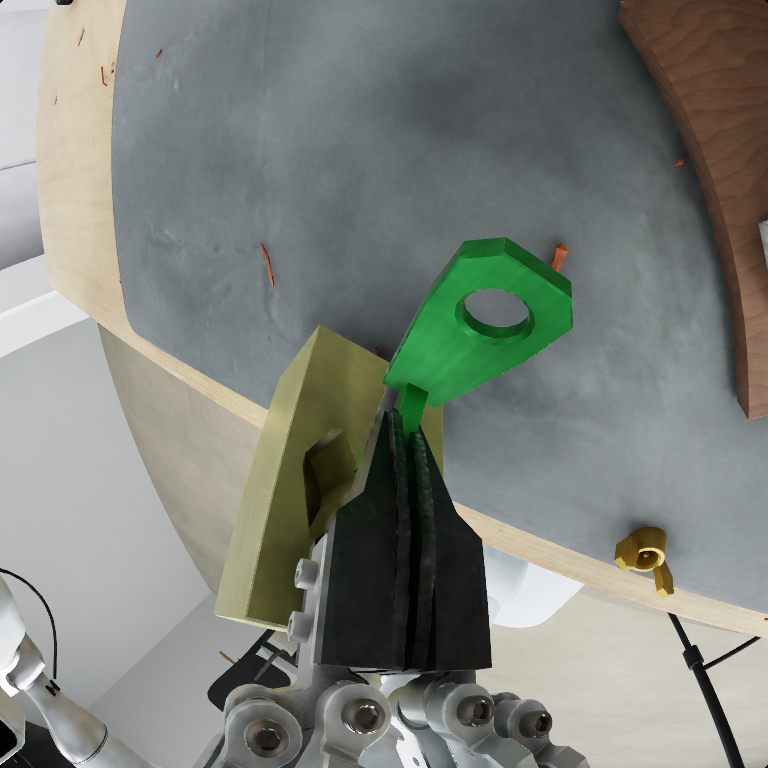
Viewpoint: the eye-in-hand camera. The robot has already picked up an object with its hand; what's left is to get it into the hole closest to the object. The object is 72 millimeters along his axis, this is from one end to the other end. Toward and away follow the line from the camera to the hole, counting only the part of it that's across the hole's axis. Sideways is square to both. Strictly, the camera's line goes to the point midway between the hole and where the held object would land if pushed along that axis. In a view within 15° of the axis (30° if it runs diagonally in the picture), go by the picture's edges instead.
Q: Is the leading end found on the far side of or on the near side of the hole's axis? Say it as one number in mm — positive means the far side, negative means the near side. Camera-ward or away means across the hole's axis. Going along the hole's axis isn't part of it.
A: 21

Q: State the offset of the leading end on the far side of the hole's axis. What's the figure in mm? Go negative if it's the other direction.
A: 21

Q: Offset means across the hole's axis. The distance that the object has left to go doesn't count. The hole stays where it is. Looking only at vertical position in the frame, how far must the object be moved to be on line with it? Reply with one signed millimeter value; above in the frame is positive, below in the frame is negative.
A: -5 mm

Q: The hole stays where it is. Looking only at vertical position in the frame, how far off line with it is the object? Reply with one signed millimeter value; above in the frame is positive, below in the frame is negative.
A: +5 mm

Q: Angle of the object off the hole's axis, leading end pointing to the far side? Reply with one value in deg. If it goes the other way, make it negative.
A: 19

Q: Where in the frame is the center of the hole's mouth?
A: [330, 480]

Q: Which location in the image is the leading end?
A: [381, 422]

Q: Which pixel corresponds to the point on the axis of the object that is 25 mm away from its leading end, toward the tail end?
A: [415, 393]

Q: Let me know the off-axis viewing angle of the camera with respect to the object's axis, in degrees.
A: 26

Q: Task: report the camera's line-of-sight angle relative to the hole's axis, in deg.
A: 34

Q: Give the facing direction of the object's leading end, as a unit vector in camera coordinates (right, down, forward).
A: [-0.34, 0.38, 0.86]

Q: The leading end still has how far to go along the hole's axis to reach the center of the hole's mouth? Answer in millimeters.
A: 11 mm

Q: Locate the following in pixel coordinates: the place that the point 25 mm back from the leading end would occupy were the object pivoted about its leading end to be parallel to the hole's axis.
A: [435, 380]

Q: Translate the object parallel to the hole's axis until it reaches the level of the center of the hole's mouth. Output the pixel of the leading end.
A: [363, 436]
